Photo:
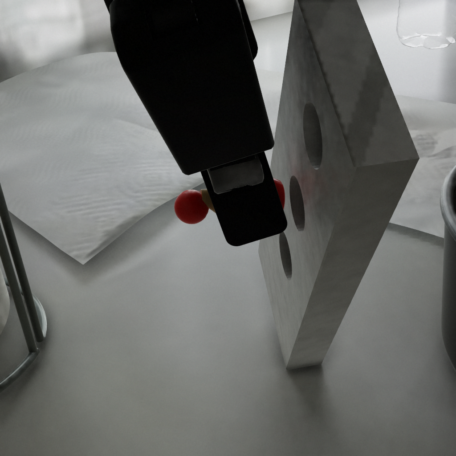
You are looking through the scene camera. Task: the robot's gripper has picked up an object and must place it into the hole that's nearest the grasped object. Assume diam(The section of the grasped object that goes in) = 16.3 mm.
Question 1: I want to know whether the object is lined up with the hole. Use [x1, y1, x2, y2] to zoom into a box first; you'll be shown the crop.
[170, 90, 370, 290]
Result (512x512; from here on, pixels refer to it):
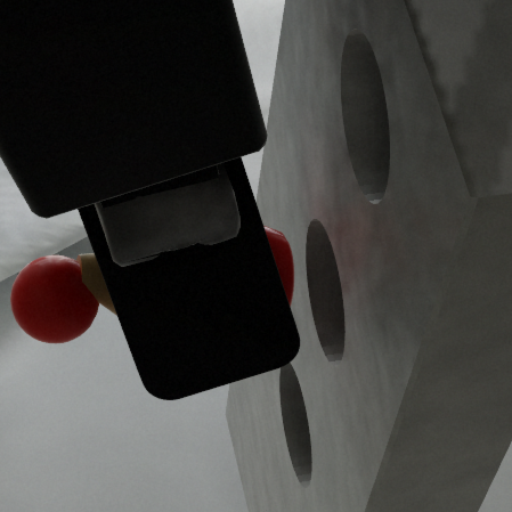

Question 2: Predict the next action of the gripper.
Tilt the object's tail end 8° toward the bottom of the picture and 4° away from the viewer, pivoting on its leading end. Move the object 3.1 mm toward the bottom of the picture and 1.6 mm away from the viewer. Then slide it straight in.

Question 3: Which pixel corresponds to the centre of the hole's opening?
(324, 292)

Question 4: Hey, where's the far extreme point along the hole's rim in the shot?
(308, 294)

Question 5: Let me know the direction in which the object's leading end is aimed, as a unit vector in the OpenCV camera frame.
[0.98, -0.01, 0.19]

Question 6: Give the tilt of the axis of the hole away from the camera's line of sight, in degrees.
77

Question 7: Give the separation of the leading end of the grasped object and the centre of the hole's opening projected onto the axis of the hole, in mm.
5.7

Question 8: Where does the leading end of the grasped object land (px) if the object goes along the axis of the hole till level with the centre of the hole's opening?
(324, 270)

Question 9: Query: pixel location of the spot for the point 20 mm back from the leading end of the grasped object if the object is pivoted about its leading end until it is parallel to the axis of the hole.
(143, 297)
